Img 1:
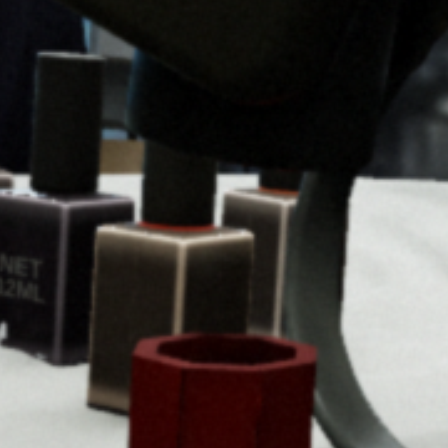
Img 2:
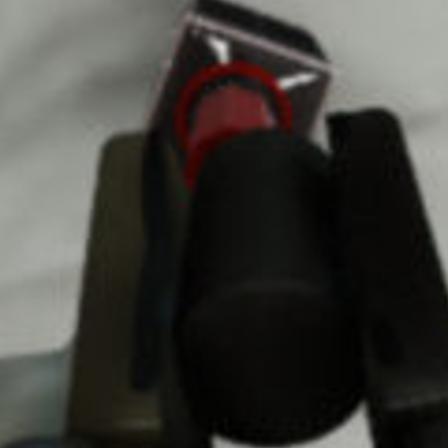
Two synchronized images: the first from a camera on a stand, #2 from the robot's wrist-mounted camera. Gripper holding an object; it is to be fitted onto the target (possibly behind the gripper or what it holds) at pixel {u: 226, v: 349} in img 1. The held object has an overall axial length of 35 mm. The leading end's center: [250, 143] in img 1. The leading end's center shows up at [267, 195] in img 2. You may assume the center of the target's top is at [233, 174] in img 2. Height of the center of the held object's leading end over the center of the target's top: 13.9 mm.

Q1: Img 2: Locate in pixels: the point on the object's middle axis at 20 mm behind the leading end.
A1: [268, 283]

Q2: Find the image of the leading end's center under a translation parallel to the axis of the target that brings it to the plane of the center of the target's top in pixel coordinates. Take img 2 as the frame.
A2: [262, 163]

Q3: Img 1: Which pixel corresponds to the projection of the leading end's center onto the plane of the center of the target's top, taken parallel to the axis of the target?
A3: [237, 339]

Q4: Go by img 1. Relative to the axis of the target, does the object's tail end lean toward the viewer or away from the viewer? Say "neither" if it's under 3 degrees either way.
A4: Toward

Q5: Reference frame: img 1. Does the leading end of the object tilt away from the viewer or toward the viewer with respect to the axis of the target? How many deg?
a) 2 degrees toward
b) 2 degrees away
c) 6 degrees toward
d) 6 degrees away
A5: d

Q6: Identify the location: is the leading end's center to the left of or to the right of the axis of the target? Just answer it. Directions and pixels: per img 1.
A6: Right

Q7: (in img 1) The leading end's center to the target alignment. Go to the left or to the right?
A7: Left

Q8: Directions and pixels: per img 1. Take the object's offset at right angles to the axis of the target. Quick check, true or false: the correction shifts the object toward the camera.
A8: True

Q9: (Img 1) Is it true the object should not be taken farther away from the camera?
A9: Yes

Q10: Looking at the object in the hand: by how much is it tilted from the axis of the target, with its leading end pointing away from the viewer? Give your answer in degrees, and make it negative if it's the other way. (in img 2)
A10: -7

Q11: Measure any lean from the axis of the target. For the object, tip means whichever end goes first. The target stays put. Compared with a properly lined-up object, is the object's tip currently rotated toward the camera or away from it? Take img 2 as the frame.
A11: The tip is rotated 7° toward the camera.

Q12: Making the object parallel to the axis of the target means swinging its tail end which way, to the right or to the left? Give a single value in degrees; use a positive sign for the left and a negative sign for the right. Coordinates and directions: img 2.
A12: -3
